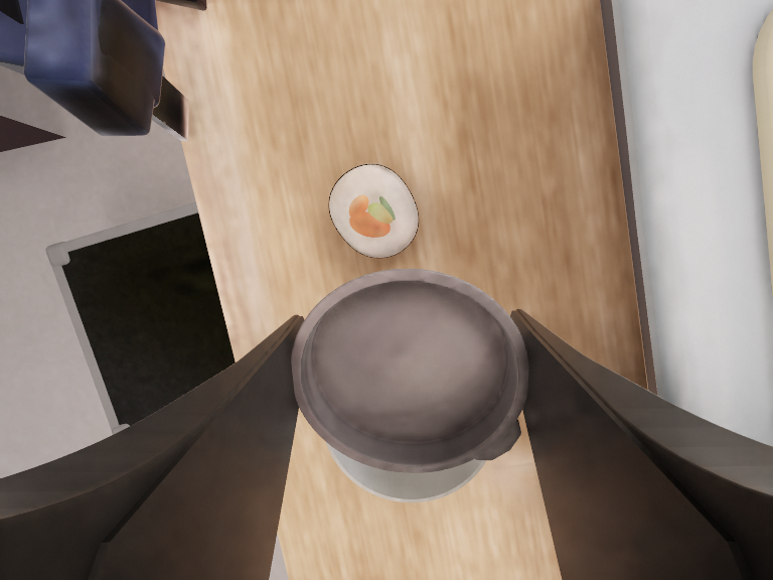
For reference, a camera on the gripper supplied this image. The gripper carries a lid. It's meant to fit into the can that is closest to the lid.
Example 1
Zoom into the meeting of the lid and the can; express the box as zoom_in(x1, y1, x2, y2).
zoom_in(120, 0, 600, 480)
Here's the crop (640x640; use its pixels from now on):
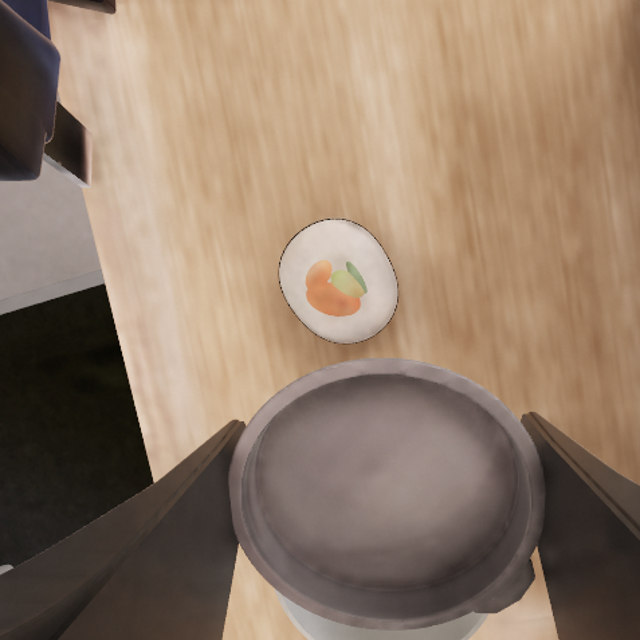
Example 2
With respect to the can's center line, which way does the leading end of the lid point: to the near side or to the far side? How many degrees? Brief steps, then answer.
If it were straight, the lid would be seen about 17° from end-on
It's seen about 32° from end-on
Its back end leans 32 - 17 = 15° to the far side, so its leading end points to the near side
So: Near side, 15°
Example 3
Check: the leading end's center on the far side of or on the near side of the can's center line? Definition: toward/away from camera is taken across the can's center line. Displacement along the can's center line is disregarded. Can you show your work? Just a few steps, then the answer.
Leading end at [385, 482], can at [384, 560]
Gap along the axis ≈ 23.9 mm
Pushed straight in, it lands at [386, 456]
Its miss has a component of 104.2 px to the near side
Scale that way ≈ 3.61 px/mm
Offset = 104.2 / 3.61 = 28.9 mm
So: Near side
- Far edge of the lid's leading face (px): [382, 587]
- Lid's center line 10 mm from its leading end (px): [384, 507]
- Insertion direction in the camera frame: [0.06, -0.13, 0.99]
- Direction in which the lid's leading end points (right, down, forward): [0.07, -0.39, 0.92]
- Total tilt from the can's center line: 15°
